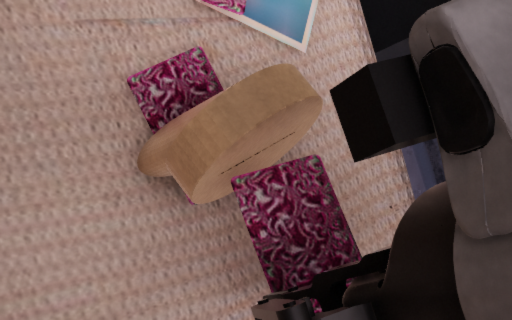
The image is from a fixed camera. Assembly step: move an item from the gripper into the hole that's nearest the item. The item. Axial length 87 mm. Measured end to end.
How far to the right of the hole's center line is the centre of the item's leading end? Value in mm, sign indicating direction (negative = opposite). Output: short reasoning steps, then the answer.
Leading end at (275, 165), hole at (258, 152)
Gap along the axis ≈ 12.3 mm
Pushed straight in, it lands at (261, 148)
Its miss has a component of 4.9 px to the right
Scale that way ≈ 1.8 px/mm
Offset = 4.9 / 1.8 = 2.7 mm
Answer: 2.7
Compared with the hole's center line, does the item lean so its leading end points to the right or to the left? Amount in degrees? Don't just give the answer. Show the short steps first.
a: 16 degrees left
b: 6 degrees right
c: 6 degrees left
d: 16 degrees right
Leading end at (275, 165)
50 mm back along its center line: (309, 250)
If it were straight, that would be at (332, 237)
The difference has a component of 26.3 px to the left
At about 1.88 px/mm, that's 26.3 / 1.88 = 14.0 mm
Its tail end leans asin(14.0 / 50) = 16° that way, so its leading end points to the right
Answer: d
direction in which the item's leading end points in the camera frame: [-0.36, -0.91, 0.23]
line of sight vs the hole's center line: 76 degrees
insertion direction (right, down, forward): [-0.60, -0.76, 0.24]
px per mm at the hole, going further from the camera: 0.4
